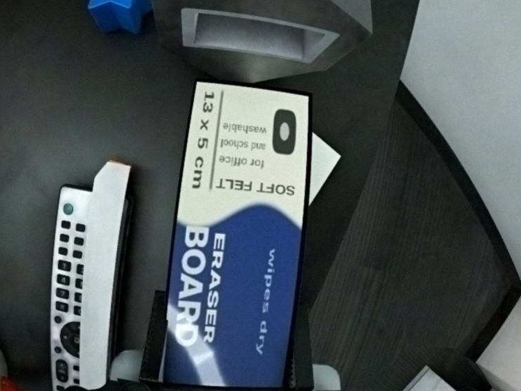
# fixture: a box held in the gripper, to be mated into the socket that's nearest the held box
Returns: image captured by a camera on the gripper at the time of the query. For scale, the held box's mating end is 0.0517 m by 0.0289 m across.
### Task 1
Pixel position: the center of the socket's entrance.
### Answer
(255, 37)
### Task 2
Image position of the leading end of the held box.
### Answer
(251, 97)
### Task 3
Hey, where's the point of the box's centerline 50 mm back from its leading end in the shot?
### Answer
(241, 203)
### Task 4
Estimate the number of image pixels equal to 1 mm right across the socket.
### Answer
2.2
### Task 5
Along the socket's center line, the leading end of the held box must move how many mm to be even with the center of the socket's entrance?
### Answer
26.6 mm
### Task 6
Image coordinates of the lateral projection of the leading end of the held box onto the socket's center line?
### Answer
(251, 91)
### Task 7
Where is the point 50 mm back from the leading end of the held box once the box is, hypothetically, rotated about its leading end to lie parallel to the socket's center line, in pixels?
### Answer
(242, 204)
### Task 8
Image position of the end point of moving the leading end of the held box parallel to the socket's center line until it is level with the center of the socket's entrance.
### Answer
(255, 46)
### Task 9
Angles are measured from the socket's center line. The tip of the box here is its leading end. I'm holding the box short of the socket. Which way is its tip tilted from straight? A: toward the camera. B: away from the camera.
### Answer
B
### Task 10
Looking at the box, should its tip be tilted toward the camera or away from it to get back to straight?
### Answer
toward
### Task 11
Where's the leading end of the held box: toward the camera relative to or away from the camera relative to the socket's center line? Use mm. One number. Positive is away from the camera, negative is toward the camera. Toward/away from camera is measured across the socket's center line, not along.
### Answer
10.0
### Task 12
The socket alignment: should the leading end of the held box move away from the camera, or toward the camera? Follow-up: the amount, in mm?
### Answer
Toward, 10.0 mm
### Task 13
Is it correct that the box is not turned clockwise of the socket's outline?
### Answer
Yes
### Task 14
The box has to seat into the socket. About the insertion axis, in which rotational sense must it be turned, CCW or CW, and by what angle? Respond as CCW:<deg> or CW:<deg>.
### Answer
CW:4
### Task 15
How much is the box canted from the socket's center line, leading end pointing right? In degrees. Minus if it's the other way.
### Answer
1
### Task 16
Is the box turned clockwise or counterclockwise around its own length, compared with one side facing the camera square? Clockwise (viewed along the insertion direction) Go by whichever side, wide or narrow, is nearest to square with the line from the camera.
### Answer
Clockwise
